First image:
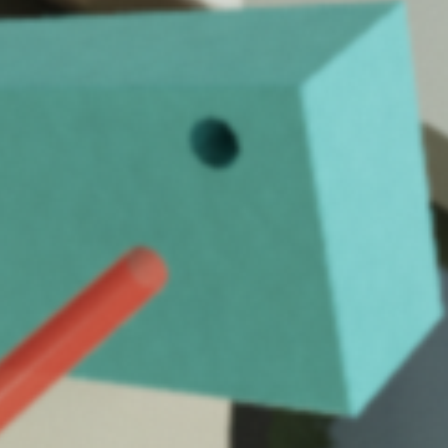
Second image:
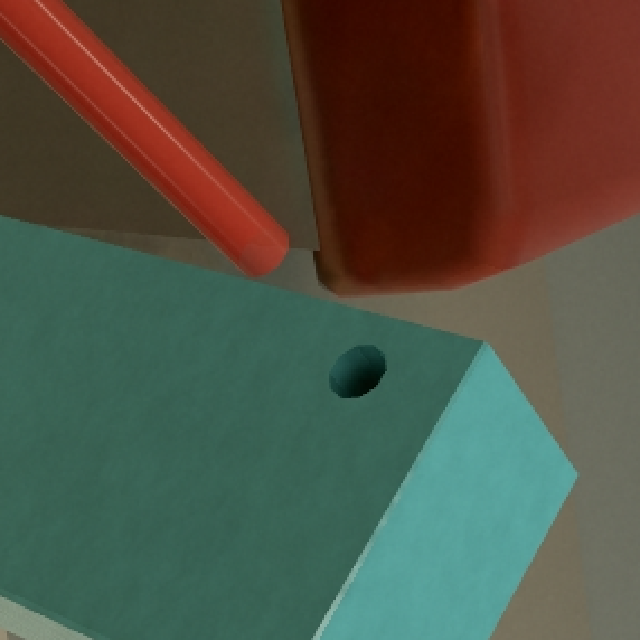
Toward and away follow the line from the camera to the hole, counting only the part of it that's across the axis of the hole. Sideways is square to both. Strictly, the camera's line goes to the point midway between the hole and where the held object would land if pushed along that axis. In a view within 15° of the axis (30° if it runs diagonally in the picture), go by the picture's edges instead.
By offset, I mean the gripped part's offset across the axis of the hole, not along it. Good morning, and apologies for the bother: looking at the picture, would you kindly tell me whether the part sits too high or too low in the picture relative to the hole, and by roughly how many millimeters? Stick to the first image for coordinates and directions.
Too low, by 5.9 mm

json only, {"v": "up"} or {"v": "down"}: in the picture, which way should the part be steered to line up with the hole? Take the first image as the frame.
{"v": "up"}

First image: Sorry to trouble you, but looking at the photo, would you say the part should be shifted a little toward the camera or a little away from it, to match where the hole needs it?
away

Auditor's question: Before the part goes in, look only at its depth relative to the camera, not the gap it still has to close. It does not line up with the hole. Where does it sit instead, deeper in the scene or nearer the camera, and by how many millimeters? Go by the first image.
Nearer the camera, 3.4 mm

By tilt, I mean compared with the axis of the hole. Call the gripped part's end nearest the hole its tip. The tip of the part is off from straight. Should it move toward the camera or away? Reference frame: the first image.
away

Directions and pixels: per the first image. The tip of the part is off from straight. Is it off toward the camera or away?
toward
